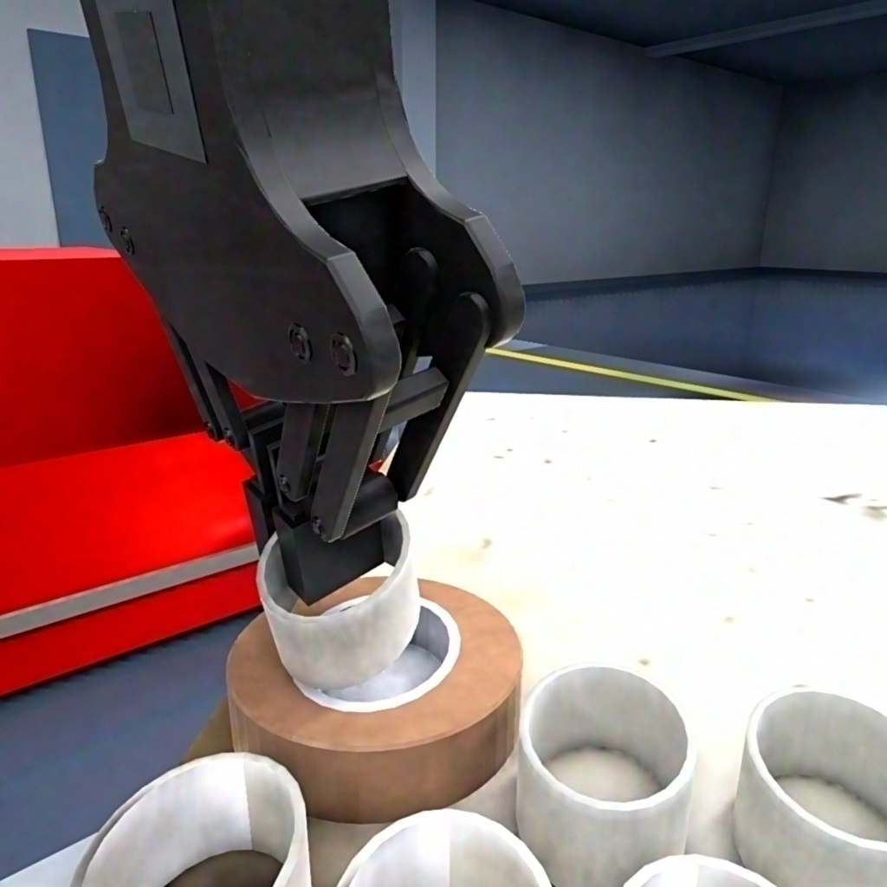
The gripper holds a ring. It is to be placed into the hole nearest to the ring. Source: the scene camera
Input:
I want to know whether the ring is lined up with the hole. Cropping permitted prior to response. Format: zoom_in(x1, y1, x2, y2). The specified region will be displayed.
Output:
zoom_in(170, 410, 560, 800)
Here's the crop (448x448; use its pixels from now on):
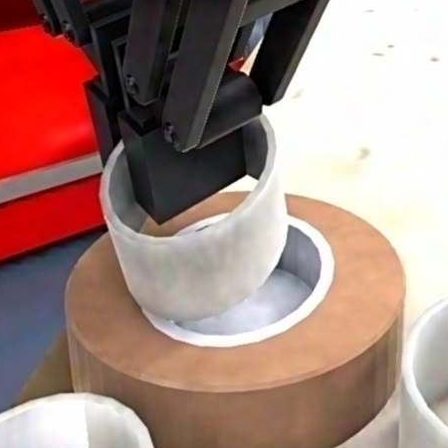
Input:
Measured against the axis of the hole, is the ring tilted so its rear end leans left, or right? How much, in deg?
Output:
left, 7°
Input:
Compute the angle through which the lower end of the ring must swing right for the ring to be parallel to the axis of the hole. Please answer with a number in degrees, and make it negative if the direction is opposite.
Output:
-7
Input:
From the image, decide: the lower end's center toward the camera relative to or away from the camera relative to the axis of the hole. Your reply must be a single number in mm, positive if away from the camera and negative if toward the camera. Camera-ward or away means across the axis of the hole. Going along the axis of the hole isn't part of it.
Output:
+2.5
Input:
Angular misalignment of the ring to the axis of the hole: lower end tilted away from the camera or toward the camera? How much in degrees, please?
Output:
away, 16°
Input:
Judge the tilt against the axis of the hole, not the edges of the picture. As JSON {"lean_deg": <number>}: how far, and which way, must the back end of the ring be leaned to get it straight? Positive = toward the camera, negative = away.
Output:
{"lean_deg": -16}
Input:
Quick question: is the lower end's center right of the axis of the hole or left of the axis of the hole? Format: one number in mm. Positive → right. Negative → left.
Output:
-5.1
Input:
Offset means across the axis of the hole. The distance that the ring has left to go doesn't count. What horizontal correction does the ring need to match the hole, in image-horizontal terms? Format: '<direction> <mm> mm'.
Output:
right 5.1 mm
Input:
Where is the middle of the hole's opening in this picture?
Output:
(238, 269)
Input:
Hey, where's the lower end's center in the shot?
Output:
(207, 237)
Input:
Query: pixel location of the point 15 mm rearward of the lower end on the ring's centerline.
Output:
(192, 174)
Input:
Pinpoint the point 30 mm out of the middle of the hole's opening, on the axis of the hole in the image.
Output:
(233, 108)
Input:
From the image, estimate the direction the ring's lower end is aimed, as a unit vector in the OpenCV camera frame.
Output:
[0.08, 0.82, 0.56]
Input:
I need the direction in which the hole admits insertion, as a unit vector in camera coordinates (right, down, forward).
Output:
[0.00, 0.95, 0.30]
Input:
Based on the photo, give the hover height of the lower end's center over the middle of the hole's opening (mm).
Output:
5.1 mm
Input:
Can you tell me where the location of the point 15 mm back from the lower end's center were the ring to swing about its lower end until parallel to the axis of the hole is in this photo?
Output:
(204, 158)
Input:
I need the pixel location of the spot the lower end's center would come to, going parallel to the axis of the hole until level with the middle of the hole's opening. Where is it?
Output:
(208, 263)
